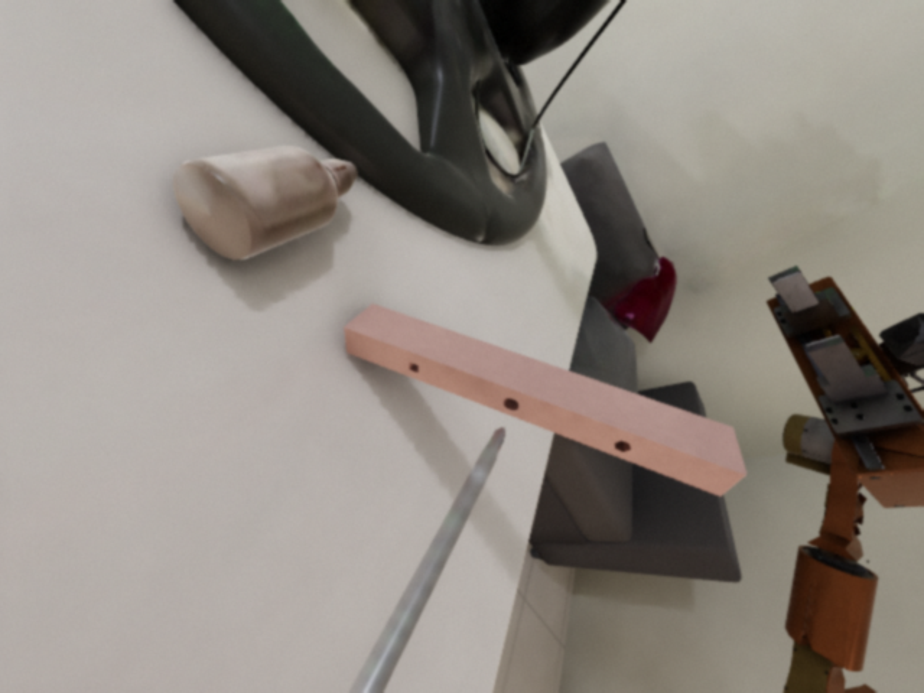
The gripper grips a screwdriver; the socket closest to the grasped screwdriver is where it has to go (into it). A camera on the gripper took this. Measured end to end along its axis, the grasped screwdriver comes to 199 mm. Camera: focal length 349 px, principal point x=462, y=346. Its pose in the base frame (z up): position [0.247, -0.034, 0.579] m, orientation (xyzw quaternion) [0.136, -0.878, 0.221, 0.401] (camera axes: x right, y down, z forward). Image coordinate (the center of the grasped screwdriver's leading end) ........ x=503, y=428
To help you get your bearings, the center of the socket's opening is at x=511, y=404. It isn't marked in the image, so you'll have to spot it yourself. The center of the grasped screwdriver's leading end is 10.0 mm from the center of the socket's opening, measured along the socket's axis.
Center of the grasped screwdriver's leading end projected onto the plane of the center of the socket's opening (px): x=510, y=410

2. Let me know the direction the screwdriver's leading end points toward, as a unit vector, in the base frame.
[-0.63, -0.77, -0.06]
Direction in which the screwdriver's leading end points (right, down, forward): [0.40, -0.39, 0.83]
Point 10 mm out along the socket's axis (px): x=504, y=422

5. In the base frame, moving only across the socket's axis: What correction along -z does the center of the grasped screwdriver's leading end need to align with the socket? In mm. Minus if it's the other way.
-2
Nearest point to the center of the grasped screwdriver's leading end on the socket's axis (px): x=504, y=422

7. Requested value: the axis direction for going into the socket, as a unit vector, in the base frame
[-0.49, -0.87, 0.00]

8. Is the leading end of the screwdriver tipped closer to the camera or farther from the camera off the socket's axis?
Farther

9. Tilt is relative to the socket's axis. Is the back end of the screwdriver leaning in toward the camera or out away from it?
toward

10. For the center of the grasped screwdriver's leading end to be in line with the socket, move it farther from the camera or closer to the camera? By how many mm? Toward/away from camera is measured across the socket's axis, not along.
4 mm closer

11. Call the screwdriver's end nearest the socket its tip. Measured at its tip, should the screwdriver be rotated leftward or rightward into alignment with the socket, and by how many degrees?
Leftward, 4.3°

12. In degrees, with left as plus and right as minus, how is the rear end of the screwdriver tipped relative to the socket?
+4.3°

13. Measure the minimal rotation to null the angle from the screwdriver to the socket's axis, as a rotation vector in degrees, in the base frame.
[-3, 2, 10]
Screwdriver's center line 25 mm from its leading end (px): x=479, y=473
